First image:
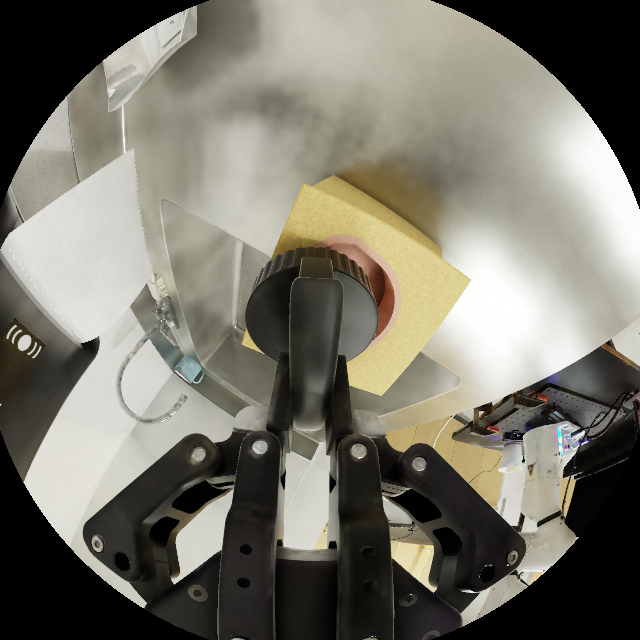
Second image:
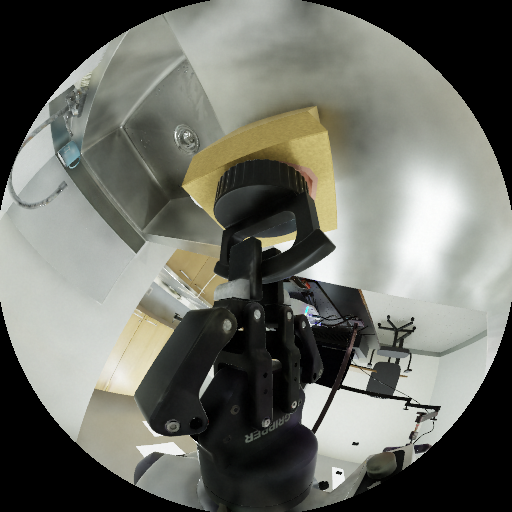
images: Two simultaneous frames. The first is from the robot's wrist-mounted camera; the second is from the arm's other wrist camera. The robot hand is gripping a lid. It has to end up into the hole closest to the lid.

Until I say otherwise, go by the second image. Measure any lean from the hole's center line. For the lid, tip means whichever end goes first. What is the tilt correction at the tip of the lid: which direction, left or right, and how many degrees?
Left, 6°
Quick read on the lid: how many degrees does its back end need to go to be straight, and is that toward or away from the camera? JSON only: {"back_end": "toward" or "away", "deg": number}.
{"back_end": "toward", "deg": 8}
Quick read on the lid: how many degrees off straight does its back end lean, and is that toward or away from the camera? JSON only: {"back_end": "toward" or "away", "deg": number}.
{"back_end": "away", "deg": 8}
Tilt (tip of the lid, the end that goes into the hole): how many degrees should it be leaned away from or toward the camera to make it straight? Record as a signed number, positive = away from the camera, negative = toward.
8°
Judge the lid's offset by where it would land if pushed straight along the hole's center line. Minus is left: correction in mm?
5.6 mm
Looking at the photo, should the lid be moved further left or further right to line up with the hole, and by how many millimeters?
Further right, 5.6 mm
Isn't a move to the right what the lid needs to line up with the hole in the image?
Yes
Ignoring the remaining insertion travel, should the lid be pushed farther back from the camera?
Yes.
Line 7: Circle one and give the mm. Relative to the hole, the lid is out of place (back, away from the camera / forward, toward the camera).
Forward, toward the camera, 15.1 mm
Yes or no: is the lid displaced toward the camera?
Yes
